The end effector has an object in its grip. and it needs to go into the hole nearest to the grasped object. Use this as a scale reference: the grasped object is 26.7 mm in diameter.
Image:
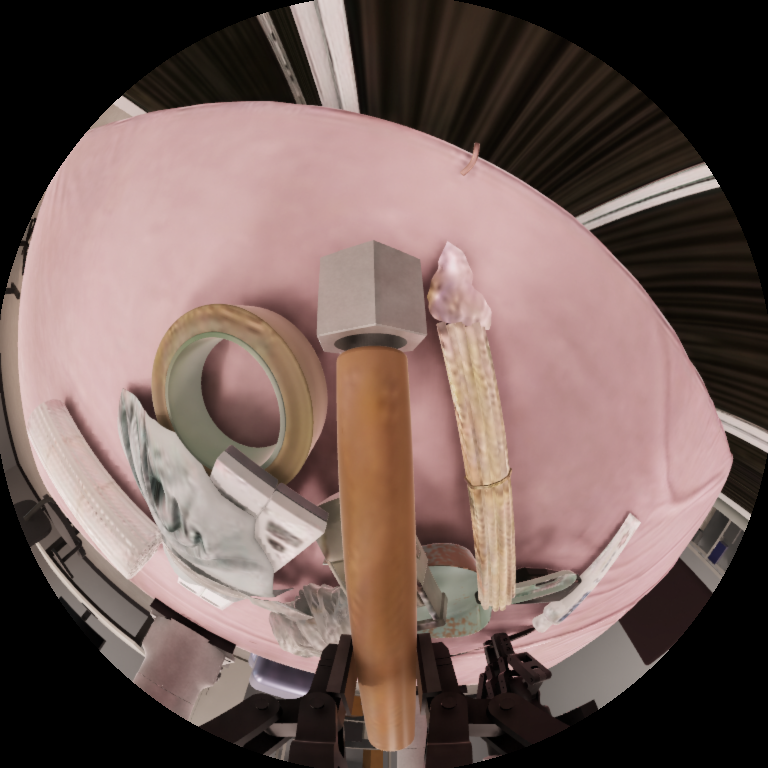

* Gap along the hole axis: 4 mm
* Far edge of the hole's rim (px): (370, 352)
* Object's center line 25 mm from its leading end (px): (374, 423)
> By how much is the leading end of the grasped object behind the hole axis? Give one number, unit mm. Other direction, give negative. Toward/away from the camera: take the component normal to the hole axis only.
2
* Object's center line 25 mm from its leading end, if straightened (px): (374, 423)
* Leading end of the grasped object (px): (371, 356)
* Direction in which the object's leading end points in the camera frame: [-0.04, -0.97, 0.22]
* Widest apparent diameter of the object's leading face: 70 px
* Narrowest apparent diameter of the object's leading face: 22 px
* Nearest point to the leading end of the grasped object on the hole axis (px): (371, 355)
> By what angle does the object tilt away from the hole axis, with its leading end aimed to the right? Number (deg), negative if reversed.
0
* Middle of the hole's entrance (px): (370, 344)
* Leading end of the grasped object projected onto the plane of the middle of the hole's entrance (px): (371, 345)
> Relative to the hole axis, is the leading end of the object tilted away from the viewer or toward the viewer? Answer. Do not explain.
Away
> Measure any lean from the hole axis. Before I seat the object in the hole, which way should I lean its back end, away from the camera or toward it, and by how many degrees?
Away from the camera, by 6 degrees.
